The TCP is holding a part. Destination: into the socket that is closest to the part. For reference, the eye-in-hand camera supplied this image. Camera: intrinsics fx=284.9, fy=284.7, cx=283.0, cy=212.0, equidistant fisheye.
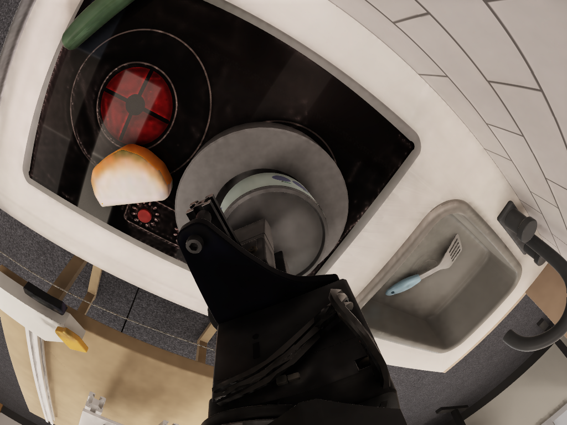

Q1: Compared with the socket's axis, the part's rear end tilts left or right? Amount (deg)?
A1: right, 3°

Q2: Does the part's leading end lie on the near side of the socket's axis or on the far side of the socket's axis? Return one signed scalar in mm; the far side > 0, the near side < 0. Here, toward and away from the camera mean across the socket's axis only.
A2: 1

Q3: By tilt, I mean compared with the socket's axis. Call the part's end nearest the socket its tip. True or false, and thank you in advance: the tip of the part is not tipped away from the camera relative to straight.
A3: False

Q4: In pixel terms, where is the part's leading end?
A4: [267, 220]

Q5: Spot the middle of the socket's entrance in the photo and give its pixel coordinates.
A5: [262, 217]

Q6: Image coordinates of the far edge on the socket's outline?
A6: [268, 257]

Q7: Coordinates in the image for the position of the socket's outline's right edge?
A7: [312, 210]

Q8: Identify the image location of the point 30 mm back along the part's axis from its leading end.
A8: [274, 242]

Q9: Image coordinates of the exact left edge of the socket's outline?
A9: [213, 223]

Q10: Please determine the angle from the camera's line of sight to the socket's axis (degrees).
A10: 28°

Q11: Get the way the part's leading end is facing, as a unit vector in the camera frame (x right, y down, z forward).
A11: [-0.16, -0.37, 0.91]

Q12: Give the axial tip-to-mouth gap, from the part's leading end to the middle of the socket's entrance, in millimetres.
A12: 5 mm

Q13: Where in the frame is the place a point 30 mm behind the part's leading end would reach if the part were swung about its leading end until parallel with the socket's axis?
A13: [271, 246]

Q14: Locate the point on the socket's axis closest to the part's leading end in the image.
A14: [263, 220]

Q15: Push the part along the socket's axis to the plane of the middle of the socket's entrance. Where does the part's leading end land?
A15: [267, 217]

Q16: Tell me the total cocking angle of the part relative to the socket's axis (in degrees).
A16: 5°
